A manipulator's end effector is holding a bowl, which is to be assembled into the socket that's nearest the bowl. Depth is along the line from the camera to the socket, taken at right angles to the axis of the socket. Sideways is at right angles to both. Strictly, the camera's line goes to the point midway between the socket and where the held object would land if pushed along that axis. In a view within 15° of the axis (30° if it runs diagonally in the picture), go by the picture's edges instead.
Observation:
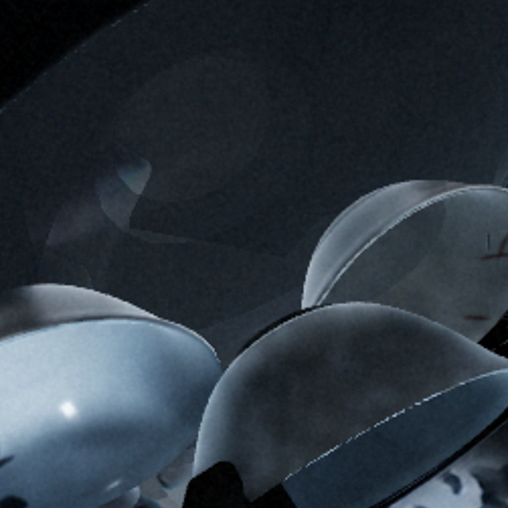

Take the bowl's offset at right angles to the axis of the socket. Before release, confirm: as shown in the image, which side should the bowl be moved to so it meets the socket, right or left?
Right
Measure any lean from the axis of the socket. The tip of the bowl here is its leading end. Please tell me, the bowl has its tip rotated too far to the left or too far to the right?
Too far to the right.
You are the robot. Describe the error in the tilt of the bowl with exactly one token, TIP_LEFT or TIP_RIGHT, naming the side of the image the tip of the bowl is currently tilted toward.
TIP_RIGHT
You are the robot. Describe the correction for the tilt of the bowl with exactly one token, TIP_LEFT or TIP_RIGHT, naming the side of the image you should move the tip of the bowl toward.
TIP_LEFT
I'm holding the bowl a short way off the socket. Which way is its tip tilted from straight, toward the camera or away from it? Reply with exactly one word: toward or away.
toward
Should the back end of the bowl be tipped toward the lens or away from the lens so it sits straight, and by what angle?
Toward the lens, 2°
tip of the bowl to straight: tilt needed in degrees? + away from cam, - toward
+2°
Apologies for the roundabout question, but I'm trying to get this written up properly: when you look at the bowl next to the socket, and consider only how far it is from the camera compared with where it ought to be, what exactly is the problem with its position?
It's too far from the camera
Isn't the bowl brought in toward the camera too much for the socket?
No
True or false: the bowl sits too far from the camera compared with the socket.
True
